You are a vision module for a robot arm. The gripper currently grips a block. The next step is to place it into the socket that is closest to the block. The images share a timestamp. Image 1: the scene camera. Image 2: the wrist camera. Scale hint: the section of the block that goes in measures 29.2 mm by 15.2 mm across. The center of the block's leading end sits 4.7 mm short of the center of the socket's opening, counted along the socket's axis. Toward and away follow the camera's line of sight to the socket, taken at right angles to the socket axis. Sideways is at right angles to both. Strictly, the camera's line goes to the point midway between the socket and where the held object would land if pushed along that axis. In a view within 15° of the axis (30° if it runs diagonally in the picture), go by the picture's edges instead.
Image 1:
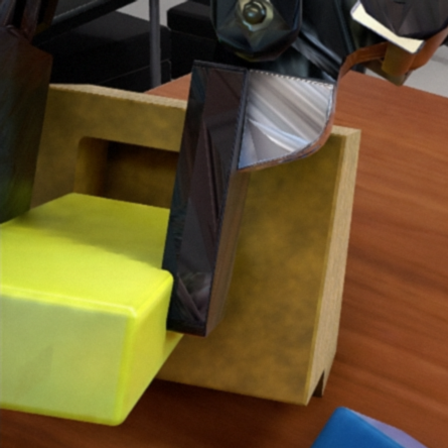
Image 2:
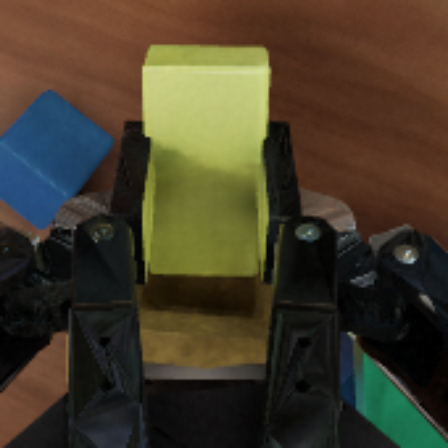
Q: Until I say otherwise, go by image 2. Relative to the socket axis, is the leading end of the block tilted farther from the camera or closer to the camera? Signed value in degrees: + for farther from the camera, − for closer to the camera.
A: 0
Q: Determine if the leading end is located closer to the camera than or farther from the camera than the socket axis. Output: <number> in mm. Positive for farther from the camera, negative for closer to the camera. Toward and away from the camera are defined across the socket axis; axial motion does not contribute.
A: 8.0
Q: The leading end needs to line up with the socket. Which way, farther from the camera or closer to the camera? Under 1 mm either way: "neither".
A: closer
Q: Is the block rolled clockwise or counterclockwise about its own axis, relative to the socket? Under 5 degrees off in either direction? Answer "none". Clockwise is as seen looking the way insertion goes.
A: none
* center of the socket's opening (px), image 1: [156, 198]
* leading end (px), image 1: [142, 243]
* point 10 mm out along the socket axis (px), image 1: [136, 205]
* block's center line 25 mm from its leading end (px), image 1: [98, 277]
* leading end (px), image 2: [204, 260]
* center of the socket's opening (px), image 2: [202, 292]
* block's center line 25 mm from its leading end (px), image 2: [206, 183]
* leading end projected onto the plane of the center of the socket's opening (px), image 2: [203, 273]
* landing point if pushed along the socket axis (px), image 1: [151, 239]
